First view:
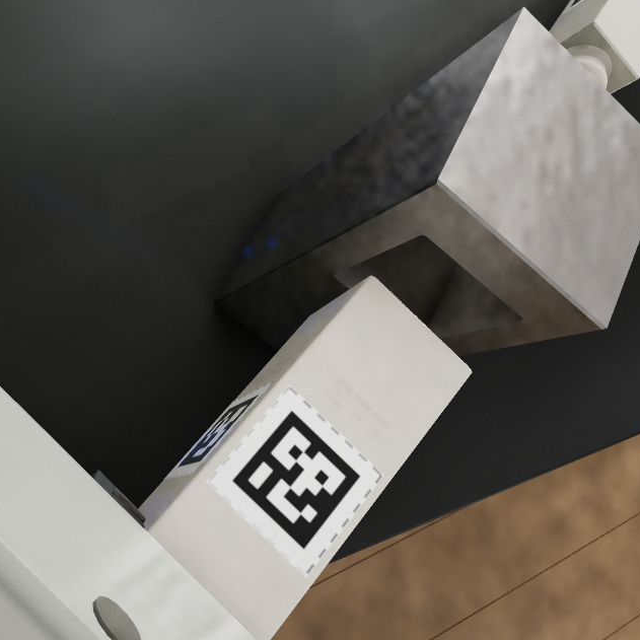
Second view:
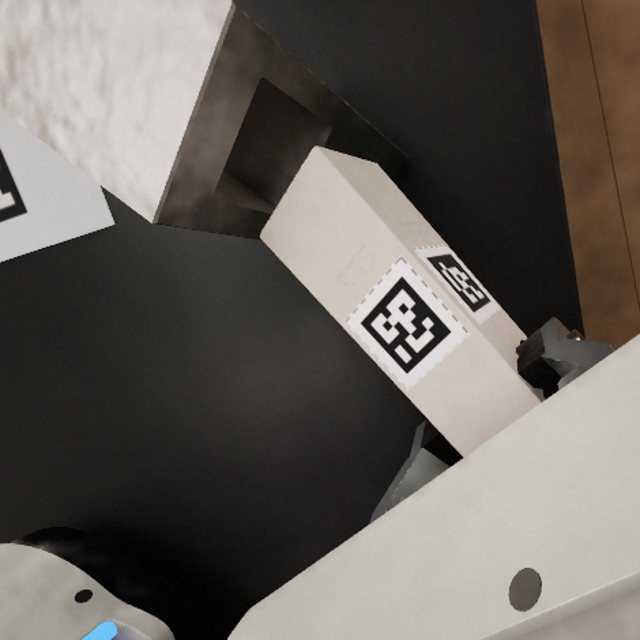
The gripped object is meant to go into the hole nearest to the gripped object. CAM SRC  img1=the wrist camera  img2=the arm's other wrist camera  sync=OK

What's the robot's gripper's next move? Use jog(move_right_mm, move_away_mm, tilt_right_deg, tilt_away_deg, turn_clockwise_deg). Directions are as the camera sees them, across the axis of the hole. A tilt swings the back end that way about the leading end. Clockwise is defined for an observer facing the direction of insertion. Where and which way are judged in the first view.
jog(3.2, -2.0, 11, 5, 9)
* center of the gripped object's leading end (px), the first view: (384, 340)
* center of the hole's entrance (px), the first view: (420, 295)
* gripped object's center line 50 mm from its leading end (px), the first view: (259, 490)
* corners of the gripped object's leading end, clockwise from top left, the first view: (309, 315), (373, 272), (475, 370), (392, 395)
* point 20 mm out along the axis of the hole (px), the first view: (389, 361)
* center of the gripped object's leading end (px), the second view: (320, 196)
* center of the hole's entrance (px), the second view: (277, 159)
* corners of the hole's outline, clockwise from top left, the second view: (261, 75), (333, 127), (289, 218), (211, 198)
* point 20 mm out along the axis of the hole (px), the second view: (332, 201)
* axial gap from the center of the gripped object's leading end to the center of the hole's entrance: 14.0 mm
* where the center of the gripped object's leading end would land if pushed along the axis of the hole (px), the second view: (282, 168)
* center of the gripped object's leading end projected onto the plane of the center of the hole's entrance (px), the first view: (405, 295)
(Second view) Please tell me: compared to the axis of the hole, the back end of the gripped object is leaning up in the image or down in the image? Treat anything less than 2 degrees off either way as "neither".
down
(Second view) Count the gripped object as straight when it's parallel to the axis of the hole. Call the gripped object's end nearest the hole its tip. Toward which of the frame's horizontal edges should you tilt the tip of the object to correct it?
Toward the bottom edge
